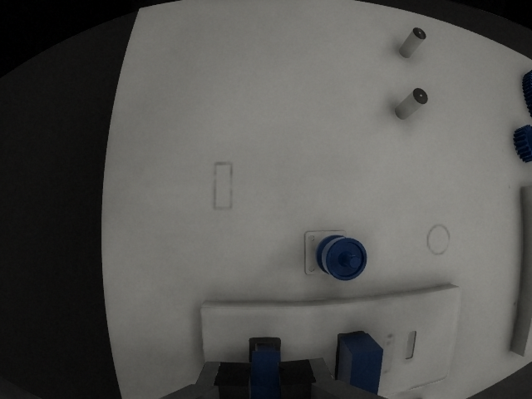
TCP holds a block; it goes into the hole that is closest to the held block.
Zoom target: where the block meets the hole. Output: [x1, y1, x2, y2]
[230, 299, 330, 399]
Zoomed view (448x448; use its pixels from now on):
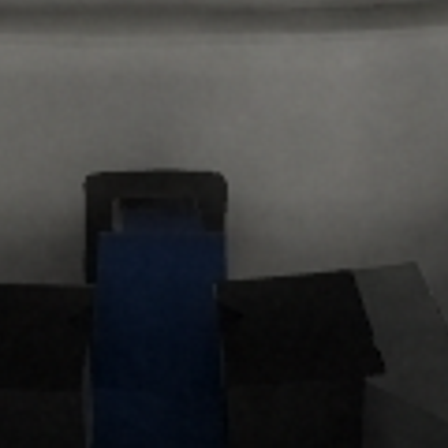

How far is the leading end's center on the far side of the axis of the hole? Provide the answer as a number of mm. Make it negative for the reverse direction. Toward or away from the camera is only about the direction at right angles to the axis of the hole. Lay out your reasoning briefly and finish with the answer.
Leading end at [160, 302], hole at [156, 289]
Gap along the axis ≈ 3.1 mm
Pushed straight in, it lands at [160, 285]
Its miss has a component of 3.5 px nearer to the camera
Scale that way ≈ 9.17 px/mm
Offset = 3.5 / 9.17 = 0.4 mm
=> -0.4

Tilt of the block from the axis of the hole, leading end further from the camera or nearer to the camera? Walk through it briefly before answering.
If it were straight, the block would be seen about 30° from end-on
It's seen about 24° from end-on
Its rear end leans 30 - 24 = 6° nearer to the camera, so its leading end points further from the camera
=> further

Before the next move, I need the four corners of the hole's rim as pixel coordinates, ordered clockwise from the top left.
[112, 196], [198, 195], [198, 374], [116, 374]

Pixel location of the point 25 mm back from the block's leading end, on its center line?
[159, 440]

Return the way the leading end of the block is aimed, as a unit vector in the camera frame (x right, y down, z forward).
[0.00, 0.20, 0.98]

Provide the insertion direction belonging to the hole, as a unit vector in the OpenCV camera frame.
[0.00, 0.10, 0.99]
